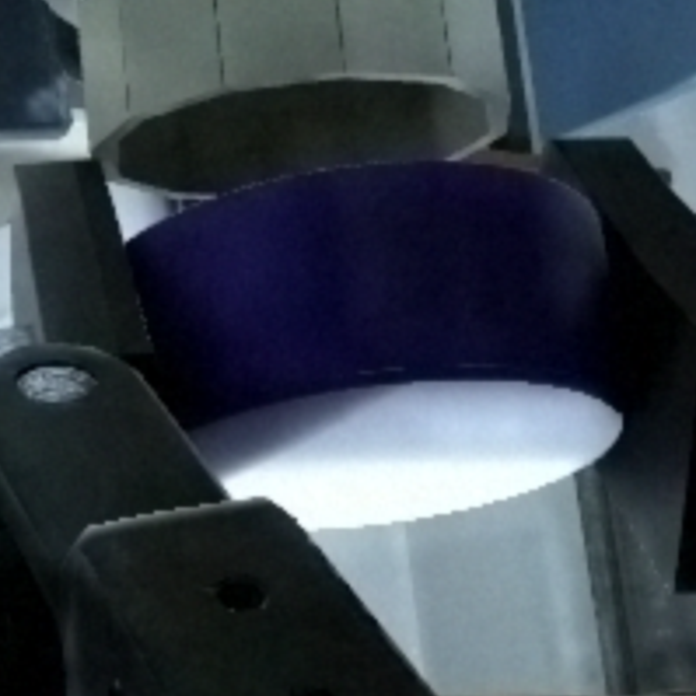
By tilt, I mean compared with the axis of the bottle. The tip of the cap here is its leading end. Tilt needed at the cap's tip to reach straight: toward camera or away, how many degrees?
Toward, 9.0°

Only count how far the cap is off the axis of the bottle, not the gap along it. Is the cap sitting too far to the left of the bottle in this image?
No
